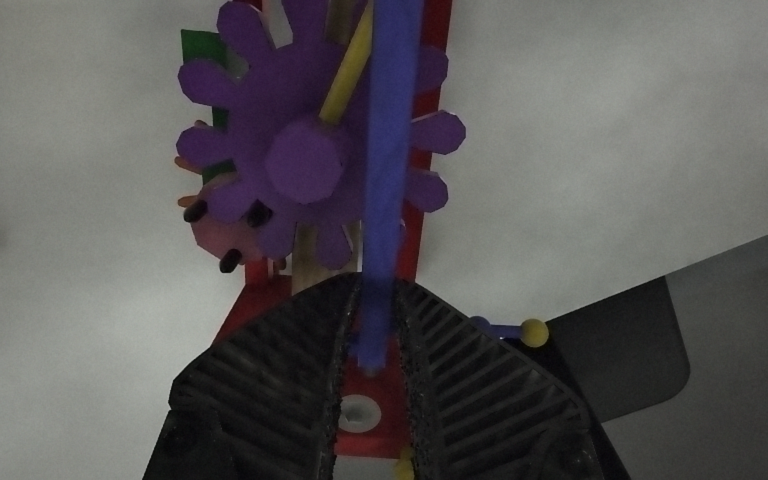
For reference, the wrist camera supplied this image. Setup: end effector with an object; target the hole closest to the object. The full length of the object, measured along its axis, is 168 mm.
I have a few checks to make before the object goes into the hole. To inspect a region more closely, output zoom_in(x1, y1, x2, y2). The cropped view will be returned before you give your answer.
zoom_in(300, 260, 510, 470)
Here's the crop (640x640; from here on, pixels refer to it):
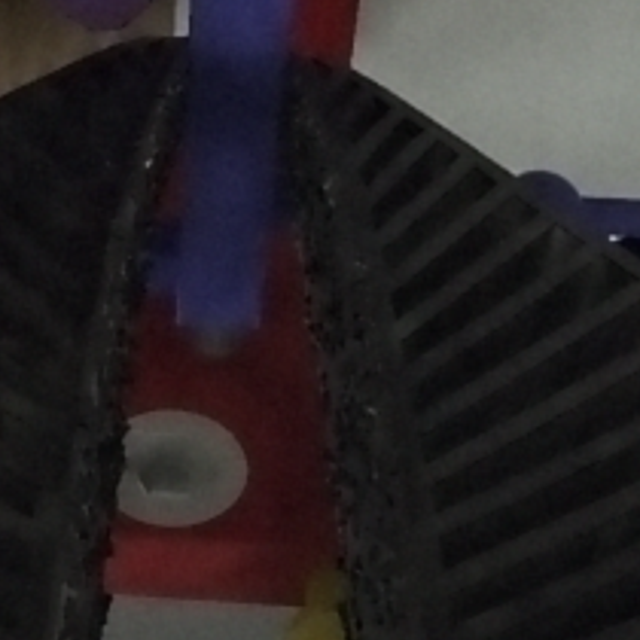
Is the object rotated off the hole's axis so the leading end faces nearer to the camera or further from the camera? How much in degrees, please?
further, 14 deg
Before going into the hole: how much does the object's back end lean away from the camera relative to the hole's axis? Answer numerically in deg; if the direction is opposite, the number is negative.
-14
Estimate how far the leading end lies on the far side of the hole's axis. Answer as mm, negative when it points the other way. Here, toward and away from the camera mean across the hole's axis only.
7.8
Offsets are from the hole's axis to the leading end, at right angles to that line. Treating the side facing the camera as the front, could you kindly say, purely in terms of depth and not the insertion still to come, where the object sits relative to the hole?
Behind it
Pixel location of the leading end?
(215, 342)
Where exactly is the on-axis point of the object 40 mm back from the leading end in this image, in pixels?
(236, 55)
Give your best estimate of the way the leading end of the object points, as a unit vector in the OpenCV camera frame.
[-0.06, 0.78, 0.62]
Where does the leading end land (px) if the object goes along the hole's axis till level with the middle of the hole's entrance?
(208, 413)
